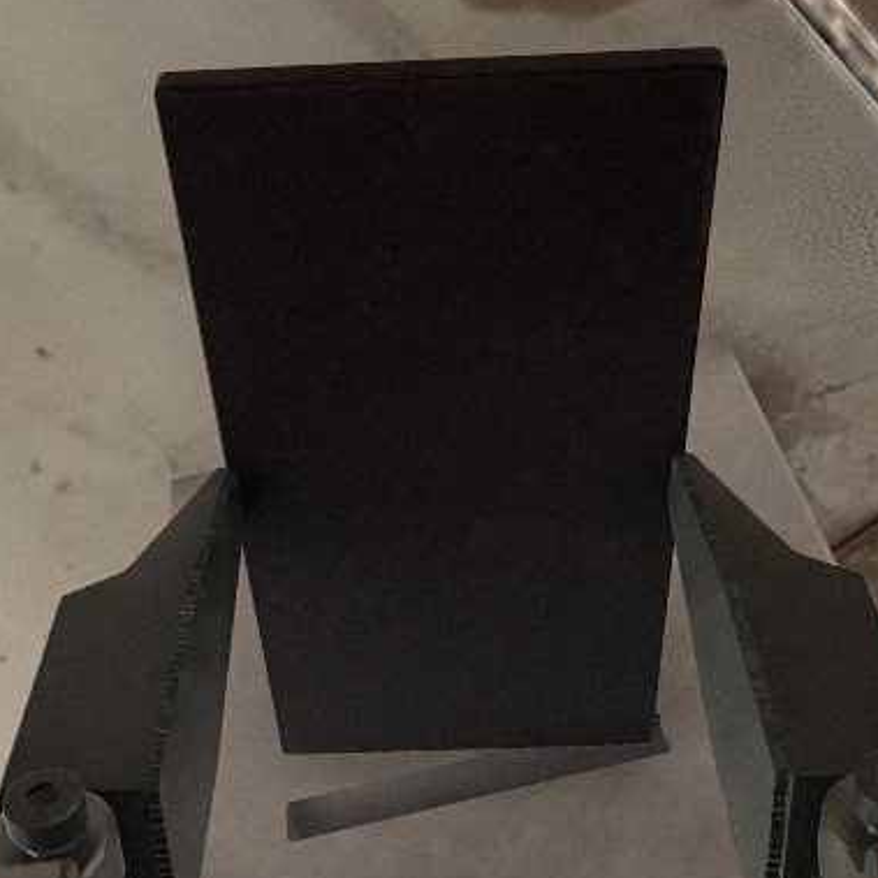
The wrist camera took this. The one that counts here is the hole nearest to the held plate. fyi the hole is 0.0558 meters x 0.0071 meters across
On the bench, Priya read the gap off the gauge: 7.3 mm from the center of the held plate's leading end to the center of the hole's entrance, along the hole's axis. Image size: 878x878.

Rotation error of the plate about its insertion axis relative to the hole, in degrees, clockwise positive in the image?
+7

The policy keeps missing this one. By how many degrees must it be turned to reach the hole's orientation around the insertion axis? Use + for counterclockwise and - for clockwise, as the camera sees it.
7°

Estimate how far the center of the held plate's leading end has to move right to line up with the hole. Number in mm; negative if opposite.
-0.2

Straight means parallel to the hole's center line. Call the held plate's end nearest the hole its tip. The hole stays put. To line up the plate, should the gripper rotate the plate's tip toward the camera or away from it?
Rotate the tip 9° toward the camera.

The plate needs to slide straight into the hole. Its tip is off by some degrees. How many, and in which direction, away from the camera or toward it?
9 degrees, away from the camera.

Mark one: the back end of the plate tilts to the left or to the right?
right

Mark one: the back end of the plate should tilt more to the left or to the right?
left
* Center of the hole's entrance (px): (475, 777)
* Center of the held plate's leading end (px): (465, 741)
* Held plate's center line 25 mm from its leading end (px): (460, 634)
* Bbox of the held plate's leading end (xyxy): [280, 727, 652, 756]
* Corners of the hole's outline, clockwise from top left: (285, 803), (661, 712), (673, 751), (287, 843)
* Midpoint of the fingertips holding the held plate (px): (453, 474)
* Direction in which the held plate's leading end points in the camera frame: [0.06, 0.71, 0.70]
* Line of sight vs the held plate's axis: 33°
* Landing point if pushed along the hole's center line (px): (475, 774)
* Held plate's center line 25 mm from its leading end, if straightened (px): (425, 618)
